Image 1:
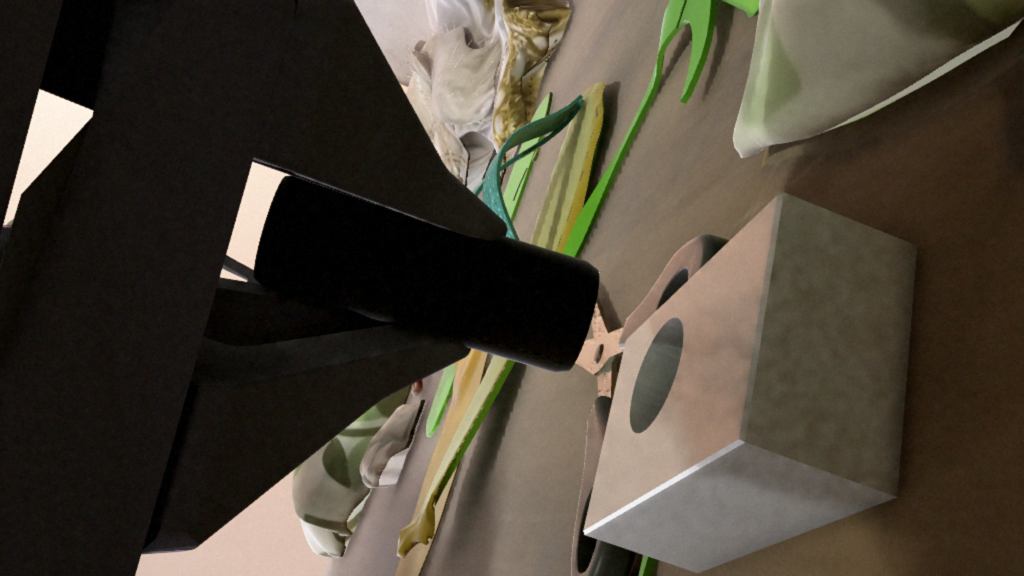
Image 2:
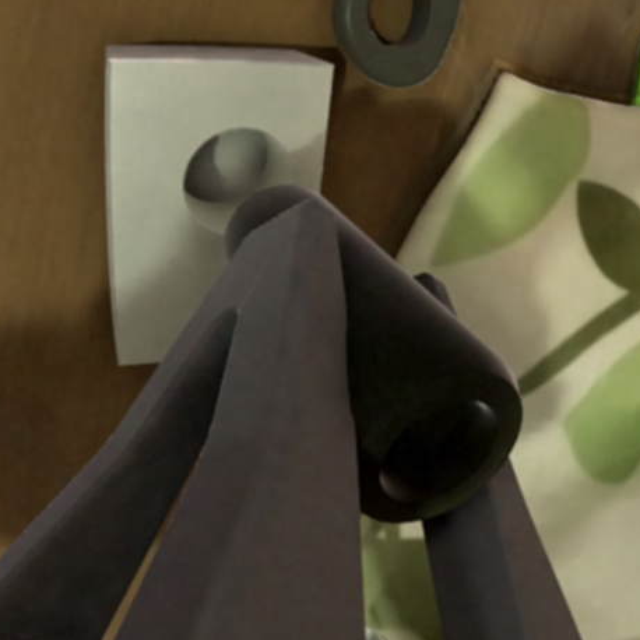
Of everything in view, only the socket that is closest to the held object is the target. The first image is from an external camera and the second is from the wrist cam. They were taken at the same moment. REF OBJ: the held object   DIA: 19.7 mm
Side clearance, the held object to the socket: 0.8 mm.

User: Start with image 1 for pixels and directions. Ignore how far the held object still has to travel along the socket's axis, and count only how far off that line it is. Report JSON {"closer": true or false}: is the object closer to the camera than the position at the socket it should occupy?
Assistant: {"closer": true}

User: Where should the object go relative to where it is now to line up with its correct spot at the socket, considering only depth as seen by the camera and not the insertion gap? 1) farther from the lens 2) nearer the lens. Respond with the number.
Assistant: 1

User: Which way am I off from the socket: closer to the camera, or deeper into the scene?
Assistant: Closer to the camera.

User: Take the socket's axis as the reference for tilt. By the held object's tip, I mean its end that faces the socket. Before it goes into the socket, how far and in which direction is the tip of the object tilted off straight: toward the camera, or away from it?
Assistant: 2.0° toward the camera

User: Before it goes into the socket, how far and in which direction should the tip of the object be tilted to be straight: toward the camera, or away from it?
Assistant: 2.0° away from the camera

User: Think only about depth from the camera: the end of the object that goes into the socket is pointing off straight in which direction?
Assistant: Toward the camera

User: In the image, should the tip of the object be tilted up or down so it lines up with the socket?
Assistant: down

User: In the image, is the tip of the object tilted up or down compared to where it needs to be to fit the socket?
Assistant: up

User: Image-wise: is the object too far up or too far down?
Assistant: Too far up
